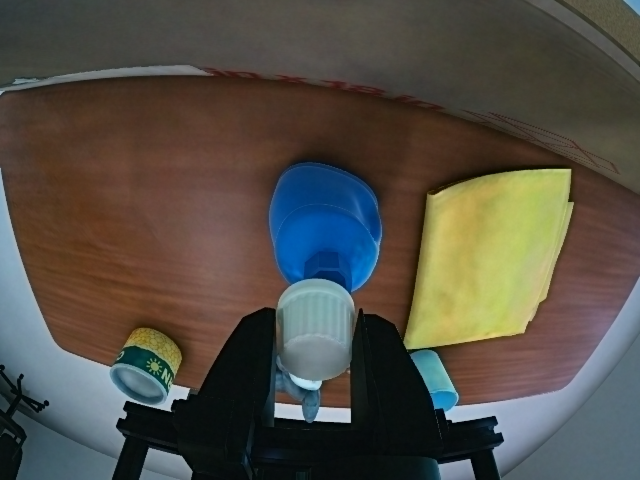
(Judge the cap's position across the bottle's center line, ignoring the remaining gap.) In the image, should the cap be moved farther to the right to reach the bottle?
Yes
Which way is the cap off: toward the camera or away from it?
Toward the camera, 4.7 mm.
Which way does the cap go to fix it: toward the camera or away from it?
Away from the camera, 4.7 mm.
